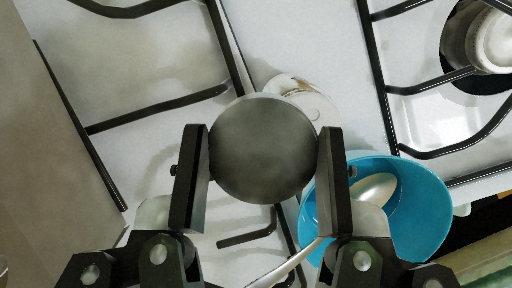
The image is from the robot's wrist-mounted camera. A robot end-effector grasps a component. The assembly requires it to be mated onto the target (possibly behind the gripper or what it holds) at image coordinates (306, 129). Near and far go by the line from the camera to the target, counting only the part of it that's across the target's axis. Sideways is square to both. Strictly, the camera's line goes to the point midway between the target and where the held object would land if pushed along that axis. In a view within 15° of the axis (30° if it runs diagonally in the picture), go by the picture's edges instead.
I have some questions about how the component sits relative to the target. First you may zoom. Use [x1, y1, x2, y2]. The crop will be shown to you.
[140, 20, 380, 260]
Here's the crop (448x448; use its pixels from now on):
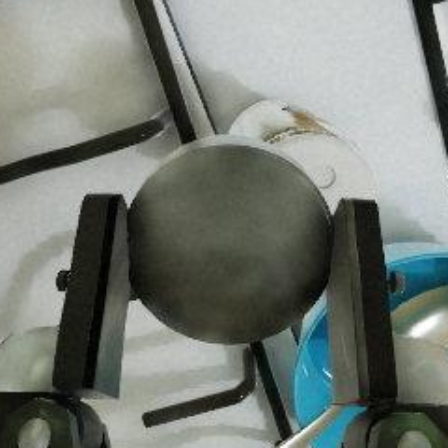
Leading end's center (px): (228, 231)
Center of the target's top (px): (310, 204)
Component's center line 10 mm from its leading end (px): (228, 246)
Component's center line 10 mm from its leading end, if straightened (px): (229, 246)
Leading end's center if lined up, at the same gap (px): (329, 235)
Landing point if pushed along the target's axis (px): (225, 200)
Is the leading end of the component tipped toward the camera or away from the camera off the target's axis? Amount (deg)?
0°
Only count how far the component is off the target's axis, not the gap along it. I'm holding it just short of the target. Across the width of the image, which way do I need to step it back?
To the right.
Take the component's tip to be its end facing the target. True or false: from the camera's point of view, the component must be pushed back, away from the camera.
True
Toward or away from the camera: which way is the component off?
Toward the camera
